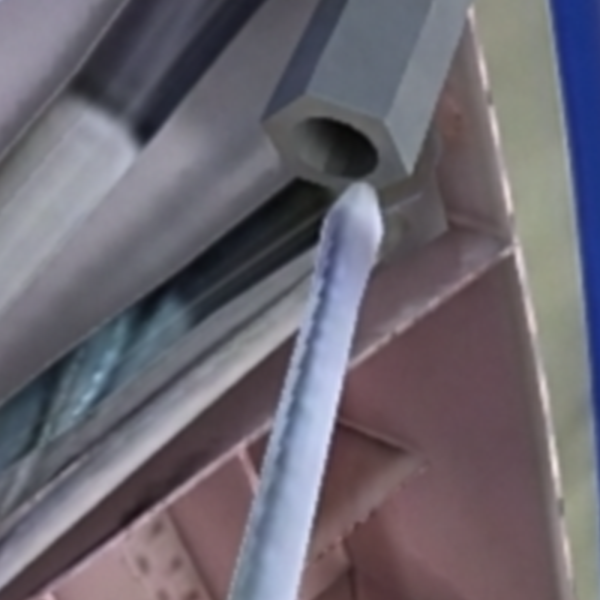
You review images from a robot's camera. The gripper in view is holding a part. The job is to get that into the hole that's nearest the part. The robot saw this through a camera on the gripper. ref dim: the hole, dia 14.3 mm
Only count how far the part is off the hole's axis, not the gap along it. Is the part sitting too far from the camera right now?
Yes

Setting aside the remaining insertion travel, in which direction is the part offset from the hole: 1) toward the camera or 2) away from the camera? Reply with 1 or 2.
2

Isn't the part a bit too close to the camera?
No

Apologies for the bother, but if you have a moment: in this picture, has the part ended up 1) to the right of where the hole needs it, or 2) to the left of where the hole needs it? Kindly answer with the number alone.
1

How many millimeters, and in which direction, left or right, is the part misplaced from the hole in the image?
6.4 mm, right

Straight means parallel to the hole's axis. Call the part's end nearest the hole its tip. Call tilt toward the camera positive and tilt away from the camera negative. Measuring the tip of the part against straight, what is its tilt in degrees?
-13.4°

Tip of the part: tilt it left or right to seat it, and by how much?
Right by 3.9°

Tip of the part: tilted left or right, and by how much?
Left by 3.9°
